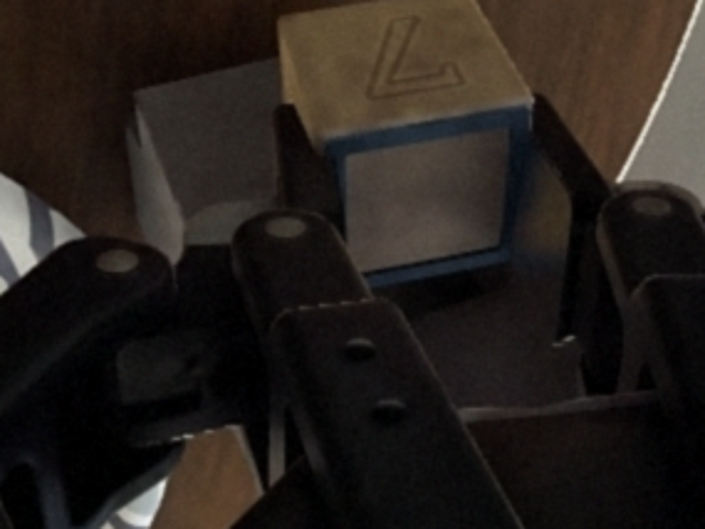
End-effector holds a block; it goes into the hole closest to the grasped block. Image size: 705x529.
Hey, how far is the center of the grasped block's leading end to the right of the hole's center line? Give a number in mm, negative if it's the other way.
+3
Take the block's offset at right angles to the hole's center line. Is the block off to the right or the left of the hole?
It's off to the right.
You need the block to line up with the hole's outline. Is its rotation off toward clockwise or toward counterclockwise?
It's off toward clockwise.
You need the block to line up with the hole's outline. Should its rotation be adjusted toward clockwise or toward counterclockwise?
It should be adjusted toward counterclockwise.
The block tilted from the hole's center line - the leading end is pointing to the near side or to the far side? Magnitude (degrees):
Near side, 1°
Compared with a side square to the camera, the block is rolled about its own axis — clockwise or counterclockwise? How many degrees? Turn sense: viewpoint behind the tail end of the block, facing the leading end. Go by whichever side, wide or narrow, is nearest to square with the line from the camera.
Counterclockwise, 16°
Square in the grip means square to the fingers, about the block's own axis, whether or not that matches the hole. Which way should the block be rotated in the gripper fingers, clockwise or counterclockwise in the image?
Clockwise
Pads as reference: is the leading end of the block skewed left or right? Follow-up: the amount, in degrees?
Right, 3°
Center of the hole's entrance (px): x=378, y=244
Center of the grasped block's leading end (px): x=399, y=214
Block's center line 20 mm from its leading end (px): x=401, y=112
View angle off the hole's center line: 44°
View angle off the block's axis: 47°
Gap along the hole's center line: 7 mm
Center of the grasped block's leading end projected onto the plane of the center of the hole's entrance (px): x=398, y=246
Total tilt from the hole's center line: 1°
